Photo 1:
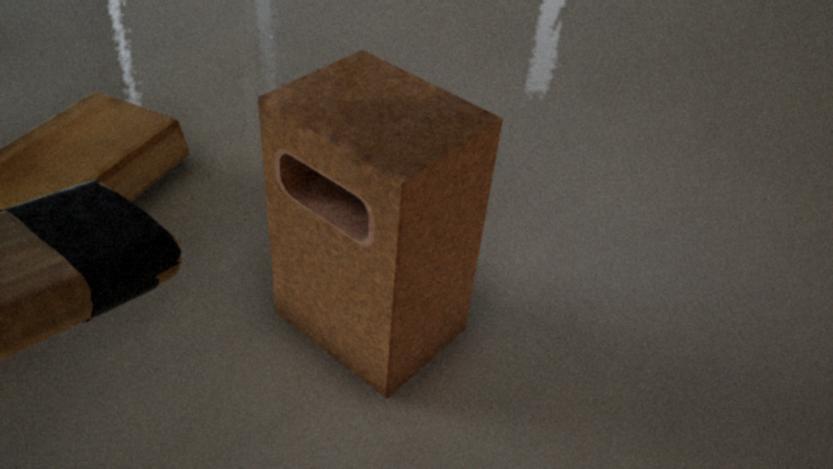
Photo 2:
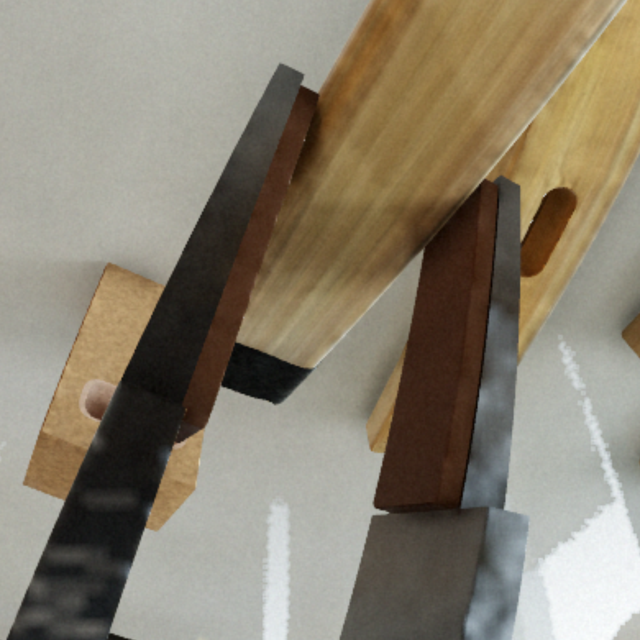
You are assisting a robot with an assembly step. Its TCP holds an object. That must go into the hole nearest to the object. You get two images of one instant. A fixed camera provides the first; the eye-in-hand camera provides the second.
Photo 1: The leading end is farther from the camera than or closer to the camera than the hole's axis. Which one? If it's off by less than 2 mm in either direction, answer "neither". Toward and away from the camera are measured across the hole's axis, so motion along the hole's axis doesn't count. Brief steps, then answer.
Photo 1: leading end at (138, 226), hole at (322, 197)
Photo 2: leading end at (233, 371), hole at (135, 414)
Let g be the gap along the axis, d the offset away from photo 1's camera, and s the offset downward in photo 1
s ≈ -13.0 mm
In photo 1 it looks 32.7 mm out along the axis: 0.84 g + 0.54 d + 0.03 s = 32.7
In photo 2 it looks 14.1 mm across the axis (right is positive): 0.54 d - 0.84 s = 14.1
Solving: g = 35.6 mm, d = 5.9 mm
=> farther
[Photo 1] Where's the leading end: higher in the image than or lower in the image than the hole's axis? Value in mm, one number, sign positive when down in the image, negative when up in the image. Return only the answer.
-13.0
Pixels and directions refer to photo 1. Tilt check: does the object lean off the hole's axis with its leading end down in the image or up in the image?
down
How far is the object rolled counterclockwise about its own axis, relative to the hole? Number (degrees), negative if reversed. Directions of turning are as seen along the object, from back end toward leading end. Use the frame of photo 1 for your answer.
-3
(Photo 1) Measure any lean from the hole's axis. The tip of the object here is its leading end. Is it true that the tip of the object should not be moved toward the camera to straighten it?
No
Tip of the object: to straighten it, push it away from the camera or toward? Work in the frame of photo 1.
Toward
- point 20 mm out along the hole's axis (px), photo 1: (250, 240)
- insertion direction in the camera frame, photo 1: [0.65, -0.47, 0.60]
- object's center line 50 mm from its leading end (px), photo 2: (333, 232)
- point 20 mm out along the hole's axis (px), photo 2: (159, 372)
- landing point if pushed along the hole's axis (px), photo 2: (178, 445)
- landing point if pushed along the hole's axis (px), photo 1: (279, 152)
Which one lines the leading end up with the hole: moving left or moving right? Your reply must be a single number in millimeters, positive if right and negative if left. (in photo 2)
-14.3
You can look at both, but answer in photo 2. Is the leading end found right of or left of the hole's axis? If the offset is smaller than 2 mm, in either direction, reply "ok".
right
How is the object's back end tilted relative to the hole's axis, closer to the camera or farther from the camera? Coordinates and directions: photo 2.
closer
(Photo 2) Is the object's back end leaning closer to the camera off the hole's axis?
yes
